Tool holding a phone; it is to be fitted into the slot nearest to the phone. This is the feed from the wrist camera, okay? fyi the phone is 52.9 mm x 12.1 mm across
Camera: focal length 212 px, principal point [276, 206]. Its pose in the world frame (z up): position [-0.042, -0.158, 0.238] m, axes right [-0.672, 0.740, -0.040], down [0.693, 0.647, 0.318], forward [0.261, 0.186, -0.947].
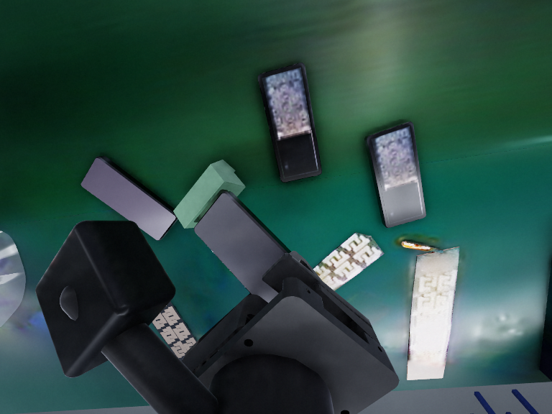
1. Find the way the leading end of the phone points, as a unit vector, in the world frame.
[0.04, -0.94, -0.35]
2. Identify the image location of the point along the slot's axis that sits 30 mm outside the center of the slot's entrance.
[225, 226]
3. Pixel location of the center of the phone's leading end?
[210, 209]
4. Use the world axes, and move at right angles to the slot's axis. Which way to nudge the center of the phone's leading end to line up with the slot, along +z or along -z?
-z
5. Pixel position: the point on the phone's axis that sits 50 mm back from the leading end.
[245, 246]
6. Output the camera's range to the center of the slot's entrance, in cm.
25.3 cm
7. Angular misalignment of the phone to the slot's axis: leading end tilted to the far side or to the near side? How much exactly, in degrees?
near side, 7°
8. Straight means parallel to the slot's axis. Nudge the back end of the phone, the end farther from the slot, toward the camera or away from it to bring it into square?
Toward the camera
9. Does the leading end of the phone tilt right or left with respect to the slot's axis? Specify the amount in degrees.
left, 7°
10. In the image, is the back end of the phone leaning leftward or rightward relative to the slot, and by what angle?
Rightward, 7°
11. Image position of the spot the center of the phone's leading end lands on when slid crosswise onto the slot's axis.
[220, 220]
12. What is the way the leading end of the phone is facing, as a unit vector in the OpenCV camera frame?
[-0.71, -0.69, 0.17]
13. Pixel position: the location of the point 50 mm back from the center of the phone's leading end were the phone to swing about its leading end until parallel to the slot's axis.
[239, 250]
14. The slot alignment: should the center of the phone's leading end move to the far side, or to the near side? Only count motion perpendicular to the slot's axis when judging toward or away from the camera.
far side
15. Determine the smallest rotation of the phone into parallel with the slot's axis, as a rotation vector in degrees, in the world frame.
[10, 1, -2]
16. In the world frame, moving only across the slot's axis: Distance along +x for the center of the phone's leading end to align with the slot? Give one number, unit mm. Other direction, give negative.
15.2
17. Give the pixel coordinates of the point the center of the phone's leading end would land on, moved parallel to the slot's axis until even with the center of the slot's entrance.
[199, 194]
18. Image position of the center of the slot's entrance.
[210, 206]
